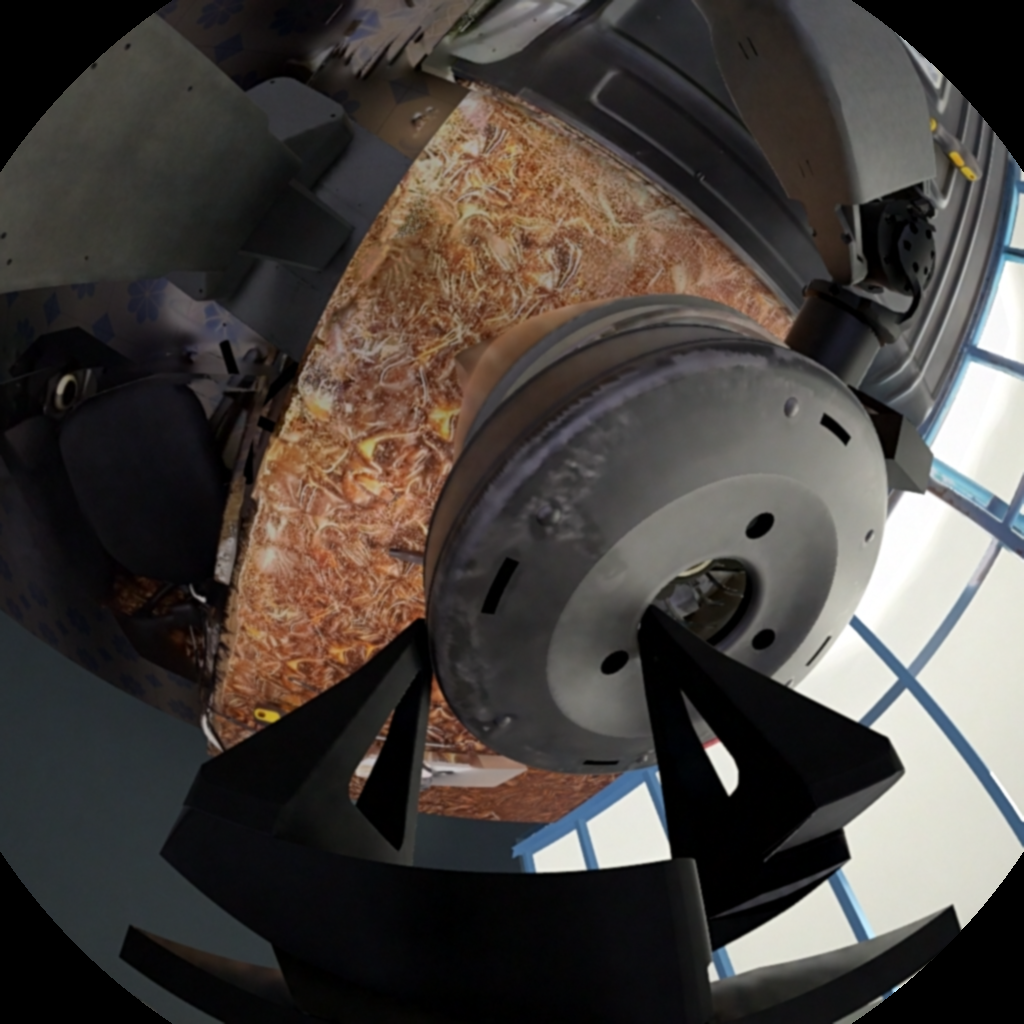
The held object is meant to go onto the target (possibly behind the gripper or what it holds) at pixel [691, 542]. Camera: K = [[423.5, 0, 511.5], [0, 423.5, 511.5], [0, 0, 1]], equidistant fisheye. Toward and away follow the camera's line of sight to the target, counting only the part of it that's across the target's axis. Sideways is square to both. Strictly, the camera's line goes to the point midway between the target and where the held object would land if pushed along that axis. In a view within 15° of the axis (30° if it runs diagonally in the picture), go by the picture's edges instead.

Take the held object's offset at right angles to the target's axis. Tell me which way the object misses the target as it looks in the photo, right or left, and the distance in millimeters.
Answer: Left, 12 millimeters
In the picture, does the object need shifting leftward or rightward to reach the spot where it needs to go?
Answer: It needs shifting rightward.
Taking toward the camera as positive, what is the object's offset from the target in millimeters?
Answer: -2 mm
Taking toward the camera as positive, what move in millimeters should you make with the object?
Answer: 2 mm
